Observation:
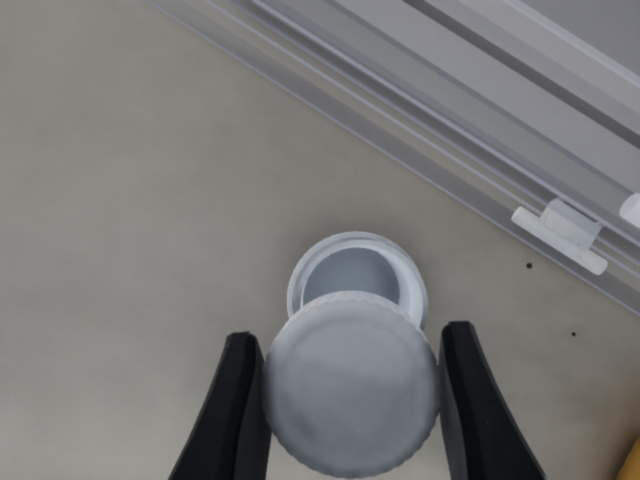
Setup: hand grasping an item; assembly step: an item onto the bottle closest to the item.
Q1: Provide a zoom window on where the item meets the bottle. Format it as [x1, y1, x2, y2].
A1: [140, 120, 500, 480]
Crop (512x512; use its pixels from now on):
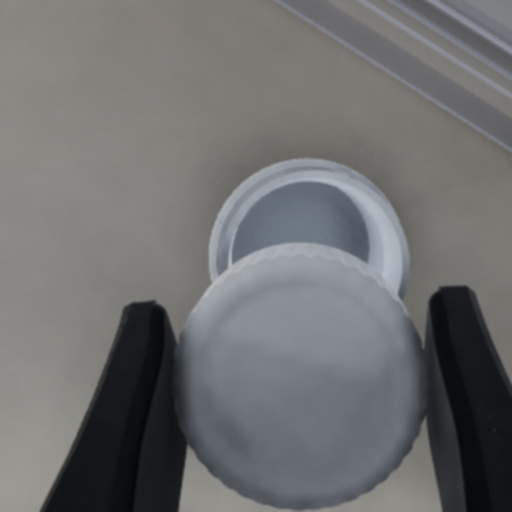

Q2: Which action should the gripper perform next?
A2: Tilt the item's back end 4° right and 4° toward the top of the picture, pivoting on its leading end. Move the item 3 mm right and 14 mm toward the top of the picture. Then guide it straight on.
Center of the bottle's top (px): (315, 264)
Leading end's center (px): (300, 355)
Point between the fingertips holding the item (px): (298, 327)
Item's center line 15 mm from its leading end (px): (299, 380)
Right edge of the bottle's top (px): (410, 264)
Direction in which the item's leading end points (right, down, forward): [0.07, -0.03, 1.00]
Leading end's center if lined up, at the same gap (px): (317, 266)
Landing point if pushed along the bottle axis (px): (299, 350)
